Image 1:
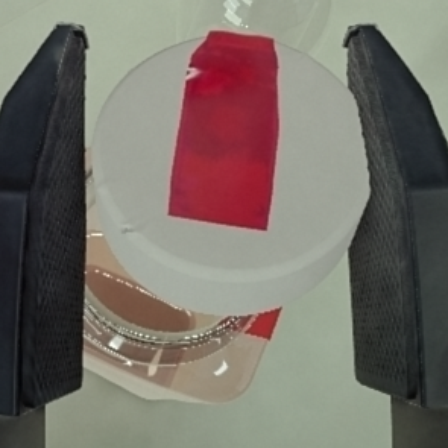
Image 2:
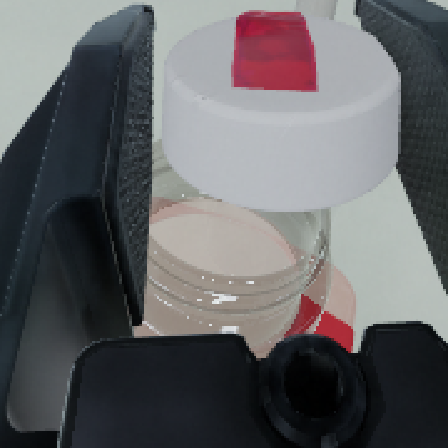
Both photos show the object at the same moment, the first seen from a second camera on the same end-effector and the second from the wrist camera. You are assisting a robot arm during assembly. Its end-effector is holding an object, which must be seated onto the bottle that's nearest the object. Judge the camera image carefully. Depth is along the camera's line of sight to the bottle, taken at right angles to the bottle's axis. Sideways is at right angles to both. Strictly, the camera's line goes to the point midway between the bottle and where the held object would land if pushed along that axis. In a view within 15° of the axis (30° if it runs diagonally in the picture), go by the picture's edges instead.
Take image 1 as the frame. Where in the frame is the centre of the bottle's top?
[171, 234]

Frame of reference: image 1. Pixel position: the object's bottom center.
[229, 187]

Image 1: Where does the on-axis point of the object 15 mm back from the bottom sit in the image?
[235, 138]

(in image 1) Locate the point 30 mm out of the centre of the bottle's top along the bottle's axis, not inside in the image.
[206, 165]

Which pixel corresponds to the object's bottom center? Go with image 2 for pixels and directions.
[279, 130]

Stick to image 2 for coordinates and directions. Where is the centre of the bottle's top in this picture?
[229, 192]

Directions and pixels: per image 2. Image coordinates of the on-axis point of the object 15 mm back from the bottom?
[280, 52]

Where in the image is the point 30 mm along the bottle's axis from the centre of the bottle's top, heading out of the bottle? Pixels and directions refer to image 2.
[261, 39]

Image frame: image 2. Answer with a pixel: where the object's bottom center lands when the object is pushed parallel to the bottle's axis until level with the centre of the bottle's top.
[268, 174]

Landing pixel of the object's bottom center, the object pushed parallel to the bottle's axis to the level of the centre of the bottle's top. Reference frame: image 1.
[216, 207]

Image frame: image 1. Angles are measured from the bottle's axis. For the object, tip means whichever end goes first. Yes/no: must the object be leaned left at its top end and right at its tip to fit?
no

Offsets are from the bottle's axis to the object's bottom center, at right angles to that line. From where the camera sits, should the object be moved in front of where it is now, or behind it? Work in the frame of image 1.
in front

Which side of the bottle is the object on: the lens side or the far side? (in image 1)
the far side

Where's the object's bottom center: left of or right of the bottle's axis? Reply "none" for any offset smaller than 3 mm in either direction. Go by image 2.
Right
